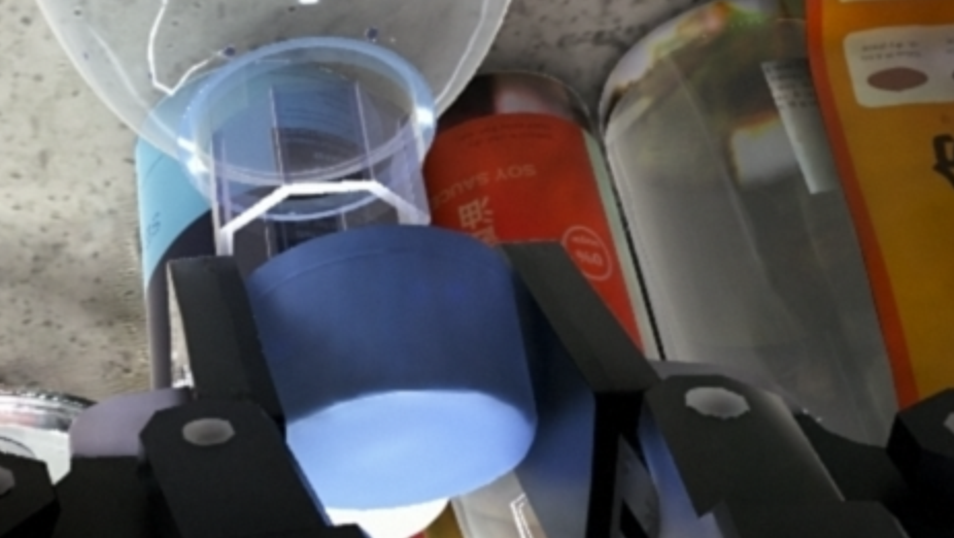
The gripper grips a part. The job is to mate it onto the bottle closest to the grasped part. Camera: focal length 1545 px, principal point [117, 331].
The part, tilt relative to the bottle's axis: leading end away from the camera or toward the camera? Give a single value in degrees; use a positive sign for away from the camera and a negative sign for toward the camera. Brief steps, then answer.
If it were straight, the part would be seen about 55° from end-on
It's seen about 59° from end-on
Its back end leans 59 - 55 = 4° away from the camera, so its leading end points toward the camera
Answer: -4

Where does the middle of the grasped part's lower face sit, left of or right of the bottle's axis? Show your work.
Leading end at [369, 301], bottle at [322, 250]
Gap along the axis ≈ 8.3 mm
Pushed straight on, it lands at [359, 241]
Its miss has a component of 38.3 px right
Scale that way ≈ 9.06 px/mm
Offset = 38.3 / 9.06 = 4.2 mm
Answer: Right

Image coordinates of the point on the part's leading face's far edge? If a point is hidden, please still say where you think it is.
[378, 366]

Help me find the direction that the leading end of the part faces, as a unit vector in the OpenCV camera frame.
[-0.05, -0.86, 0.51]

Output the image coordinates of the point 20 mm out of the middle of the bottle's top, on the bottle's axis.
[344, 400]
